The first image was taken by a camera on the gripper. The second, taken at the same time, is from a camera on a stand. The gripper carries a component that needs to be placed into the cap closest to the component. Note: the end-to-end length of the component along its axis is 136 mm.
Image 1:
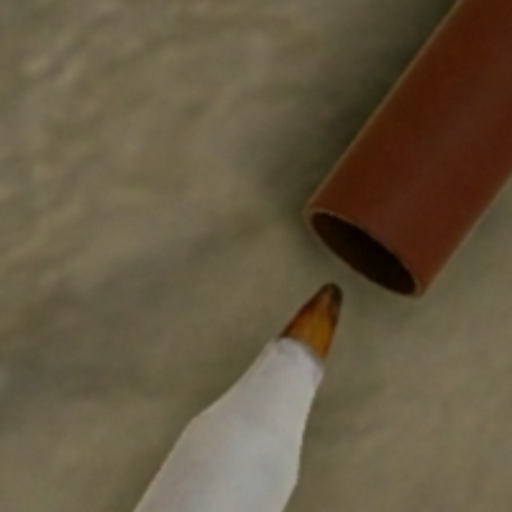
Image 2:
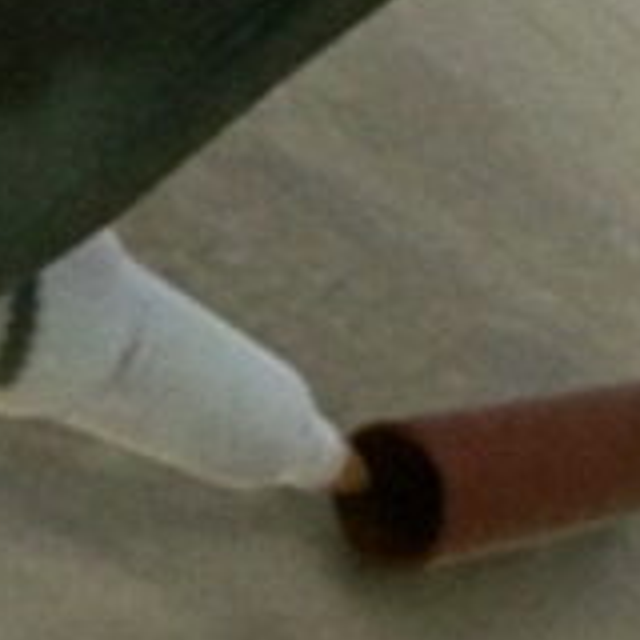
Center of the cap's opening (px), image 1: [363, 253]
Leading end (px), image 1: [335, 287]
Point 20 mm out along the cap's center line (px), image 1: [195, 478]
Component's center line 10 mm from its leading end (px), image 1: [278, 389]
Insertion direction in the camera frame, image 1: [0.57, -0.75, 0.34]
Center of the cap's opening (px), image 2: [389, 497]
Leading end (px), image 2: [360, 480]
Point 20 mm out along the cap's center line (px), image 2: [178, 540]
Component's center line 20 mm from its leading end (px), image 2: [214, 403]
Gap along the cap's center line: 0.37 cm
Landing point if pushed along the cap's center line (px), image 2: [394, 474]
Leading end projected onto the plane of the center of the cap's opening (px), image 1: [365, 246]

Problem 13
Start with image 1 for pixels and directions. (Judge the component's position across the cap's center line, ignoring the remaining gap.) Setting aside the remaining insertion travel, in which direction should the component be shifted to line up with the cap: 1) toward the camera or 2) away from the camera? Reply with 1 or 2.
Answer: 2

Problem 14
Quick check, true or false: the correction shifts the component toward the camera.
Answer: False

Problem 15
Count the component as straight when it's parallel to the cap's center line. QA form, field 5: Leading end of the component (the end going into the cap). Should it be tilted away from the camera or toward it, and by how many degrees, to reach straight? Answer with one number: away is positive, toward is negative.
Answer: -24°

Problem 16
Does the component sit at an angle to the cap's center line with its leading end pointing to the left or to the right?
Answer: Left

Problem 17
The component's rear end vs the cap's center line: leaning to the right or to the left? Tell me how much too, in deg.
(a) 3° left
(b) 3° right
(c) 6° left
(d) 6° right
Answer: d
